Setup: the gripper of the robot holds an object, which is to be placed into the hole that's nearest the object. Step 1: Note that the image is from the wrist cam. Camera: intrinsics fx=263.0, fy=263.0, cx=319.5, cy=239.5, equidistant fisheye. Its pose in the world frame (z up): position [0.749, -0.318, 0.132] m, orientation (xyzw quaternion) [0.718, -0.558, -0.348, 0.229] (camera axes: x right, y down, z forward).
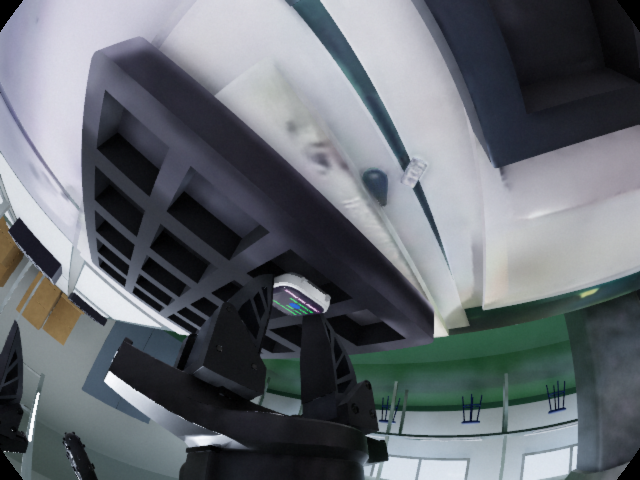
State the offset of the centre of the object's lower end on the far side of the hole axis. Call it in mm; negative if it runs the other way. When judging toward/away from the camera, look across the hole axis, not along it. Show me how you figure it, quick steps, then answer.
Leading end at [296, 288], hole at [297, 285]
Gap along the axis ≈ 3.9 mm
Pushed straight in, it lands at [297, 283]
Its miss has a component of 2.5 px toward the camera
Scale that way ≈ 0.74 px/mm
Offset = 2.5 / 0.74 = 3.4 mm
=> -3.4
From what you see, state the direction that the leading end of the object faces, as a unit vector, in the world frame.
[0.08, -0.05, -1.00]
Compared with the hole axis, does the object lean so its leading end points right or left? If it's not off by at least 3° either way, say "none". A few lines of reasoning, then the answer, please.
Leading end at [296, 288]
10 mm back along its center line: [290, 301]
If it were straight, that would be at [291, 300]
The difference has a component of 0.7 px left
At about 1.56 px/mm, that's 0.7 / 1.56 = 0.4 mm
Its rear end leans asin(0.4 / 10) = 2° that way, so its leading end points right
=> none
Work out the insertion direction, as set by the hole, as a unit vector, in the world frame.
[0.00, 0.00, -1.00]
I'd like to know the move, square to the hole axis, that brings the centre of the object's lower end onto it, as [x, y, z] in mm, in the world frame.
[-3.5, 0.0, 0.0]
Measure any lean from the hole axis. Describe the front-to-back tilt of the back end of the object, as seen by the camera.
Leaning away from the camera
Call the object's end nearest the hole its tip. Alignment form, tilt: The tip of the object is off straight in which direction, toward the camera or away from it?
The tip is off straight by 5° toward the camera.
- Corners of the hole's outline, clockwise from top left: [245, 273], [290, 248], [353, 298], [302, 311]
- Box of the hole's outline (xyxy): [245, 248, 353, 311]
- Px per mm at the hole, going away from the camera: 0.7
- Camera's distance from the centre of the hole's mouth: 18.0 cm
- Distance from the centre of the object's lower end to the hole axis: 3.5 mm
